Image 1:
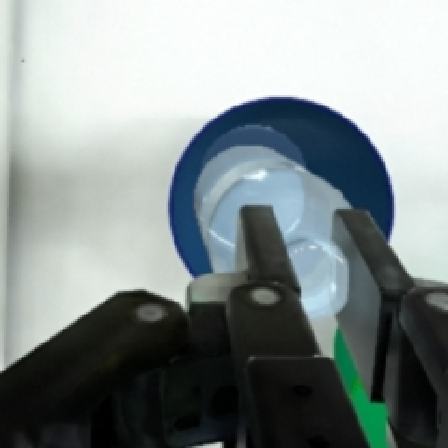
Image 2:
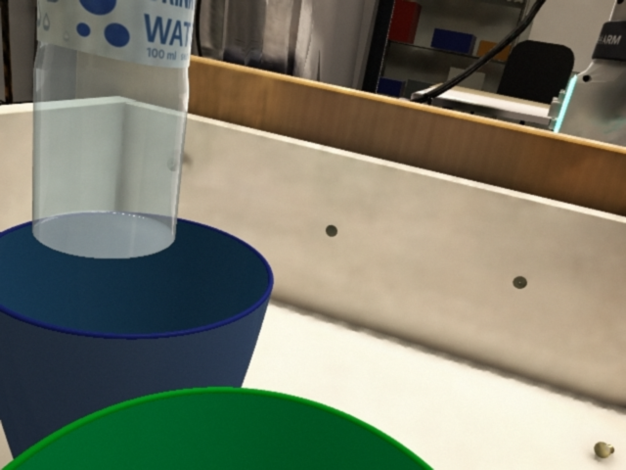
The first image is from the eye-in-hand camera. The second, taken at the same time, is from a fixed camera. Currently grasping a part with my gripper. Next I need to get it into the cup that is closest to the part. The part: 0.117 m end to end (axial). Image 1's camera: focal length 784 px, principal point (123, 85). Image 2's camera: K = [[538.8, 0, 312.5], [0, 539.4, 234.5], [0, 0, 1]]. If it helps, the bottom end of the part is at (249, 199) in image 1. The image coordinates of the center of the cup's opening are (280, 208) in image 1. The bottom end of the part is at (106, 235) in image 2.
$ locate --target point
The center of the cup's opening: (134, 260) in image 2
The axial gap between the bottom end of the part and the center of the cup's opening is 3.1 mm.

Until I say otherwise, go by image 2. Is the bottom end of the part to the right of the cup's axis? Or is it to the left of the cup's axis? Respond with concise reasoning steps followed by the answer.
Leading end at (106, 235), cup at (134, 260)
Gap along the axis ≈ 3.1 mm
Pushed straight in, it lands at (106, 245)
Its miss has a component of 29.1 px left
Scale that way ≈ 3.77 px/mm
Offset = 29.1 / 3.77 = 7.7 mm
Answer: Left
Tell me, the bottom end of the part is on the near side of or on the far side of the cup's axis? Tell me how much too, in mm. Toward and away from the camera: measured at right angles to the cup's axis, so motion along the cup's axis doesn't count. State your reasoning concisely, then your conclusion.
Image 2: leading end at (106, 235), cup at (134, 260)
Image 1: leading end at (249, 199), cup at (280, 208)
Let g be the gap along the axis, d the offset away from image 2's camera, and s the offset to the right in image 2
s ≈ -7.7 mm
In image 2 it looks 6.6 mm out along the axis: 0.91 g + 0.42 d + 0.01 s = 6.6
In image 1 it looks -9.4 mm out along the axis: 0.22 g - 0.96 d + 0.18 s = -9.4
Solving: g = 3.2 mm, d = 9.1 mm
Answer: Far side, 9.1 mm
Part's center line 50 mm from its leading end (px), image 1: (268, 224)
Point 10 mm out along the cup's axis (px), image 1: (285, 213)
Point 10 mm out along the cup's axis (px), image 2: (136, 226)
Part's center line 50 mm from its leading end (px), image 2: (116, 52)
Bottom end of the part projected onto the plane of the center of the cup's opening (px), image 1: (248, 197)
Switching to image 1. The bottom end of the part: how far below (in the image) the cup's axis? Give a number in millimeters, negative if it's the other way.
-3.7
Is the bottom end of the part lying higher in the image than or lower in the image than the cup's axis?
Higher
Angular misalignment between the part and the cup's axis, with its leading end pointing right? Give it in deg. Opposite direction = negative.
1
